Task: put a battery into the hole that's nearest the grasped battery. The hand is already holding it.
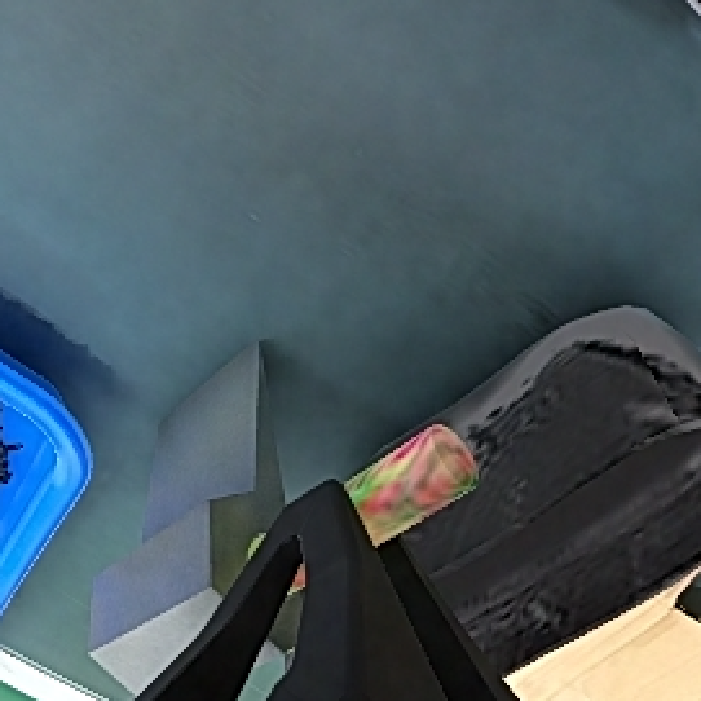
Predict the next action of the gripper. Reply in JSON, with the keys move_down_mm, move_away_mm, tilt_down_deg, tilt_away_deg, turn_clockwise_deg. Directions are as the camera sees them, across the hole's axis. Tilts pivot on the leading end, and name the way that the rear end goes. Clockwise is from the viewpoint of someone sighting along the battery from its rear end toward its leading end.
{"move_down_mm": 0.1, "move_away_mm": 4.4, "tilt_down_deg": 0, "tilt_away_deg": -3, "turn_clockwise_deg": 0}

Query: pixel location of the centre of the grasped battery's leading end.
(269, 569)

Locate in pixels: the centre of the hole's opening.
(275, 566)

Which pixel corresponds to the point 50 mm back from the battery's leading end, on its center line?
(459, 453)

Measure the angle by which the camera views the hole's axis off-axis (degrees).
50.1 degrees

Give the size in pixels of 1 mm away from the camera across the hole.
2.9

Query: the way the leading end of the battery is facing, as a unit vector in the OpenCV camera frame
[-0.73, 0.59, 0.35]

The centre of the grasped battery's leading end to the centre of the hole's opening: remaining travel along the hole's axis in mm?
2 mm

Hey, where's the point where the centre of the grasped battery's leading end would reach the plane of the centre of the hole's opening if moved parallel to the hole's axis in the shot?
(264, 572)
